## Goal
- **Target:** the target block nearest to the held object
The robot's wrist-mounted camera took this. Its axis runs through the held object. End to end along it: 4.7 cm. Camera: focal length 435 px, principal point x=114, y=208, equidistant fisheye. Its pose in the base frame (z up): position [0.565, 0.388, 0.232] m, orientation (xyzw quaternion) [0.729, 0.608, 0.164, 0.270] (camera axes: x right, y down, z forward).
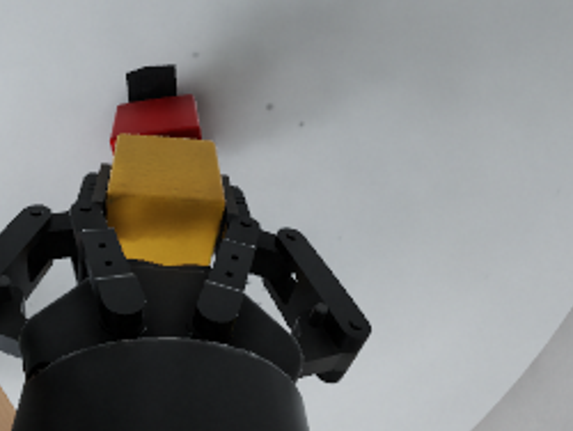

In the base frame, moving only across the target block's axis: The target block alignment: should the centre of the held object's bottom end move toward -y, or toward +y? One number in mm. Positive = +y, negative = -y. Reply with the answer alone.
-1.3
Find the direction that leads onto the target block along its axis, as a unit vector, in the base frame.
[0.00, 0.00, -1.00]
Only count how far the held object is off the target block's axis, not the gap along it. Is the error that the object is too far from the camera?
No
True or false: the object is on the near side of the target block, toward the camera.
True
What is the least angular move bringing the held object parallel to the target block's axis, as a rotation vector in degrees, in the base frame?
[-1, -4, 0]
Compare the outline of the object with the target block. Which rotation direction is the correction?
Counterclockwise
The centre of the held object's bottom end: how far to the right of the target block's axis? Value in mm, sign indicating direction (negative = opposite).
0.8
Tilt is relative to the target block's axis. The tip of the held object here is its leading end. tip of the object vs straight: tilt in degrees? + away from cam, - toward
-4.0°
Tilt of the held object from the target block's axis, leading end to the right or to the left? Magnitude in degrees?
right, 0.7°
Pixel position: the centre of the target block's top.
x=161, y=173
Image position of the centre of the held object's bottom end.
x=162, y=175
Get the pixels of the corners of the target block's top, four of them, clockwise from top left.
x=108, y=140, x=199, y=127, x=208, y=204, x=126, y=213
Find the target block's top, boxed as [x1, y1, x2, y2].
[108, 127, 208, 213]
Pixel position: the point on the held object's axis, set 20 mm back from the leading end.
x=162, y=200
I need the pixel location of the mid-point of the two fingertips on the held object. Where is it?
x=162, y=190
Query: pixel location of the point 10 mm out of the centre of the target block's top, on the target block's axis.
x=161, y=183
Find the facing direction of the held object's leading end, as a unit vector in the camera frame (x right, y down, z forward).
[0.10, -0.65, 0.76]
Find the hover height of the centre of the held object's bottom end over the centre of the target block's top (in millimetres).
7.7 mm
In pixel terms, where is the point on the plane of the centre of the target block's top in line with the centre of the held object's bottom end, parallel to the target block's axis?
x=162, y=167
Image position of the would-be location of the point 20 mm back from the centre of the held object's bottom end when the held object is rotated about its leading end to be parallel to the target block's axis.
x=162, y=197
